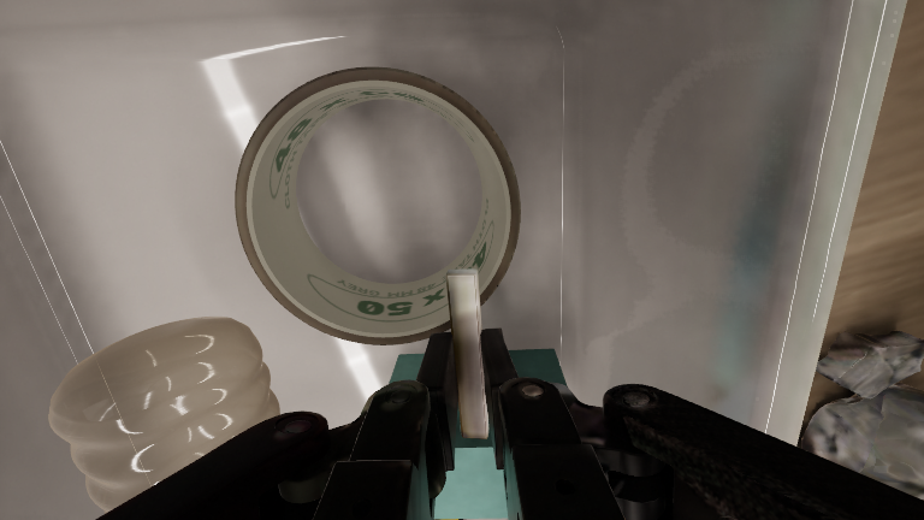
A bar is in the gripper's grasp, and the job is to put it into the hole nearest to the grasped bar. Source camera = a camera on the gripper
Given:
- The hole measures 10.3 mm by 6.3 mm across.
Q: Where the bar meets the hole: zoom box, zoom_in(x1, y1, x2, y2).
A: zoom_in(410, 360, 540, 490)
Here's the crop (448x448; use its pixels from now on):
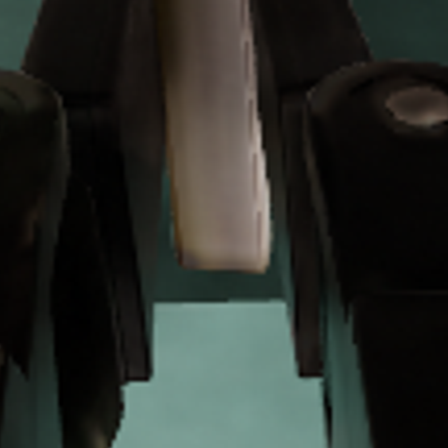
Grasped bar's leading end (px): [224, 254]
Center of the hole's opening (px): [221, 228]
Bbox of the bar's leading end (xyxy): [175, 233, 272, 276]
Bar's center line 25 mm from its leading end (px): [206, 40]
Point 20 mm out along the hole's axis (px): [210, 65]
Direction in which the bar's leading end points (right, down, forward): [0.08, 0.94, 0.33]
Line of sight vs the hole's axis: 48°
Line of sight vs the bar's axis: 46°
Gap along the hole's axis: 2.4 mm
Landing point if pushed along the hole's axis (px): [226, 273]
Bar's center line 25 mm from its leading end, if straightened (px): [209, 38]
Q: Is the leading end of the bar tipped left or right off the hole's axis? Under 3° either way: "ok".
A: ok
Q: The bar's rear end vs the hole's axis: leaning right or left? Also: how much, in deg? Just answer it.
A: Left, 1°
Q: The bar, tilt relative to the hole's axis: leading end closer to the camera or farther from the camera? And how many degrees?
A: Farther, 1°
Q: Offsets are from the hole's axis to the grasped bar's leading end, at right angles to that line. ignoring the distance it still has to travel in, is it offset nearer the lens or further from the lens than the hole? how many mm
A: nearer the lens, 6.1 mm
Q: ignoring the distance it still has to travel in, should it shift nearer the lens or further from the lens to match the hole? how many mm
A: further from the lens, 6.1 mm
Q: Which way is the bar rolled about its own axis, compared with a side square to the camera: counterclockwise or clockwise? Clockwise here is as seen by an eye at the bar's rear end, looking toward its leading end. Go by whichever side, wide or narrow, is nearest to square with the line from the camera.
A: Clockwise
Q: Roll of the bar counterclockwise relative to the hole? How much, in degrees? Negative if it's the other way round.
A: -7
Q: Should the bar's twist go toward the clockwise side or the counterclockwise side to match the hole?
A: counterclockwise
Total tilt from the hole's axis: 1°
